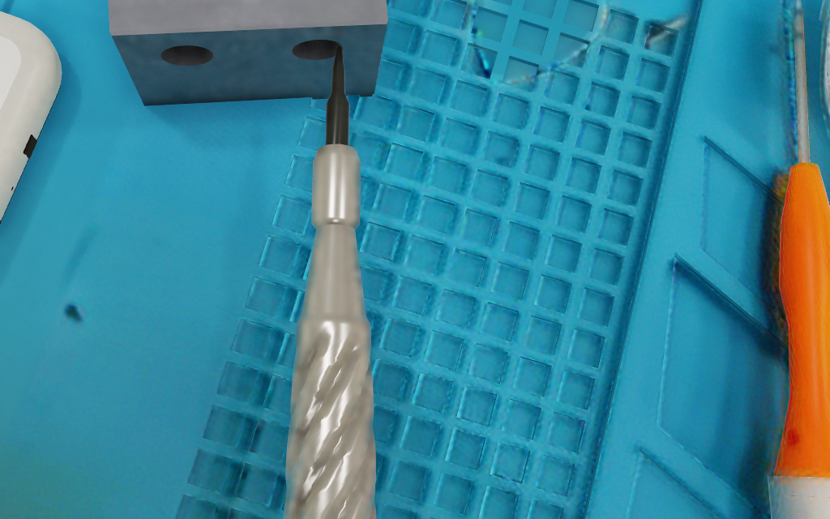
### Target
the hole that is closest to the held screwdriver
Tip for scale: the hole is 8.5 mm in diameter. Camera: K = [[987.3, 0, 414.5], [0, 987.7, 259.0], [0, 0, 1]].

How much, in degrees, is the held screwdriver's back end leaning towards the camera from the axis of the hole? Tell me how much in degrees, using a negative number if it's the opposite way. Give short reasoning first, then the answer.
If it were straight, the held screwdriver would be seen about 67° from end-on
It's seen about 64° from end-on
Its back end leans 67 - 64 = 3° towards the camera, so its leading end points away from the camera
=> 3
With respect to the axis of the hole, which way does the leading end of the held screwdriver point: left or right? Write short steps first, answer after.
Leading end at [339, 47]
50 mm back along its center line: [333, 350]
If it were straight, that would be at [364, 351]
The difference has a component of 30.9 px left
At about 6.55 px/mm, that's 30.9 / 6.55 = 4.7 mm
Its back end leans asin(4.7 / 50) = 5° that way, so its leading end points right
=> right
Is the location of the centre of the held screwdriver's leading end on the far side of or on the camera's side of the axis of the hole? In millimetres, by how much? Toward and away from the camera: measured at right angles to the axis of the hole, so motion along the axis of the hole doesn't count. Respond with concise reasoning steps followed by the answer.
Leading end at [339, 47], hole at [317, 50]
Gap along the axis ≈ 1.1 mm
Pushed straight in, it lands at [338, 41]
Its miss has a component of 7.5 px towards the camera
Scale that way ≈ 2.42 px/mm
Offset = 7.5 / 2.42 = 3.1 mm
=> camera's side, 3.1 mm
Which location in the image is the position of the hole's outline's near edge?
[316, 39]
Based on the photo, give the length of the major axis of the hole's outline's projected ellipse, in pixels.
51 px
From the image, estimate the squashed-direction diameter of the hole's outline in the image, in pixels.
20 px
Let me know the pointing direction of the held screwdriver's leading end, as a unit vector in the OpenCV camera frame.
[0.00, -0.97, 0.24]
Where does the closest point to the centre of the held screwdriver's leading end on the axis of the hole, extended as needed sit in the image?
[318, 56]
